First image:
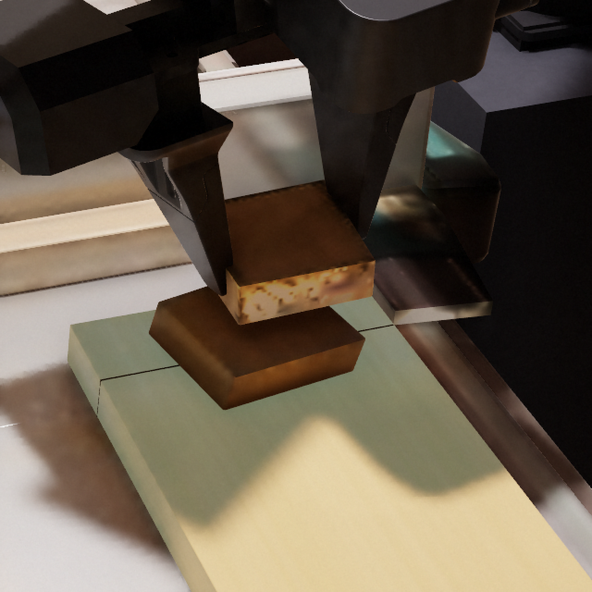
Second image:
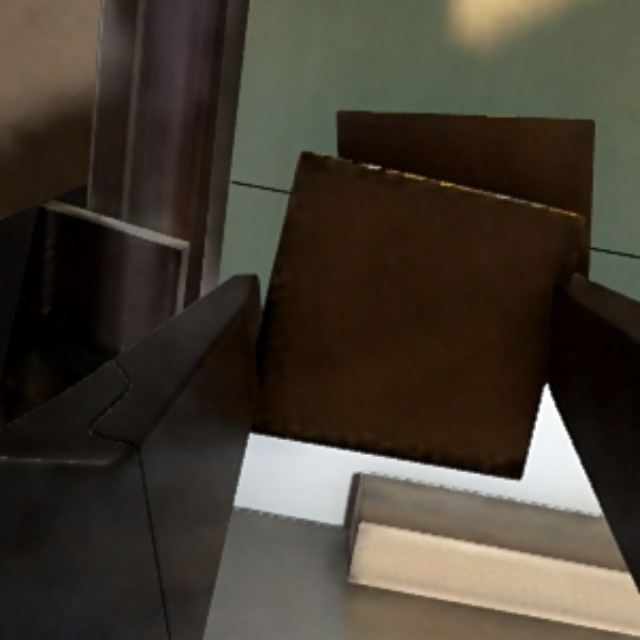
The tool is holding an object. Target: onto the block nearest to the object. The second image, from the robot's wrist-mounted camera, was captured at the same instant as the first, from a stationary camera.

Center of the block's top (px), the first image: (261, 318)
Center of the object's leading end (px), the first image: (280, 271)
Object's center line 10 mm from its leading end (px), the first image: (280, 245)
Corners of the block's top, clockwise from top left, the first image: (155, 300), (280, 259), (367, 337), (239, 383)
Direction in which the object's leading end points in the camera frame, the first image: [-0.01, 0.80, 0.60]
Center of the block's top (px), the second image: (464, 233)
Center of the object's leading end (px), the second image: (396, 298)
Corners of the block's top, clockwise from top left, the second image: (333, 111), (599, 102), (589, 352), (344, 353)
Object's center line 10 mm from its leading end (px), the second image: (400, 322)
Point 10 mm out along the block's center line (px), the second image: (471, 249)
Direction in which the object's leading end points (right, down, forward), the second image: [0.00, -0.22, 0.98]
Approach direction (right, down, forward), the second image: [0.07, -0.20, 0.98]
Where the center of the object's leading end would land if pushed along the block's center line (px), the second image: (396, 284)
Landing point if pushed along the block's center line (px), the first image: (278, 291)
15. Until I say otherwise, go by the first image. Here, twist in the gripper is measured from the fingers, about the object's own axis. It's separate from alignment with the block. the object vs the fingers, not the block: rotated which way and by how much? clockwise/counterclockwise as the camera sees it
clockwise, 15°
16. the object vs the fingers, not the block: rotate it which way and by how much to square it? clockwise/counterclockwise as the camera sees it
counterclockwise, 15°
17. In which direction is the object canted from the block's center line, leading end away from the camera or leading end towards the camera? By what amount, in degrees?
1° away
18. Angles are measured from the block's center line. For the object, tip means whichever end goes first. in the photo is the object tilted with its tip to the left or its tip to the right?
right
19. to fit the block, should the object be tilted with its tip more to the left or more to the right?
left
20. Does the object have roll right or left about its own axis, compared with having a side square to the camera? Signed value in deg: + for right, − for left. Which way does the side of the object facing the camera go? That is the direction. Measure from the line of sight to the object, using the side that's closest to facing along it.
+19
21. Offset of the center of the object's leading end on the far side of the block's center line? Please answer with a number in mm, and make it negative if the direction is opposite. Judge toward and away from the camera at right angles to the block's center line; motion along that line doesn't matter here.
+15.4
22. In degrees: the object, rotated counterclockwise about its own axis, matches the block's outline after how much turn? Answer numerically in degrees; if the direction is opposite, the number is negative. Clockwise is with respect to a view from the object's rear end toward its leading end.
+15
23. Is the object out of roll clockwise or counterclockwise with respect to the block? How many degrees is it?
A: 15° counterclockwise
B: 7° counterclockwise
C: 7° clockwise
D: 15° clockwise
D
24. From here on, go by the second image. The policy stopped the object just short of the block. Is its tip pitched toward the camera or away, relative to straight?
Its tip is pitched toward the camera.
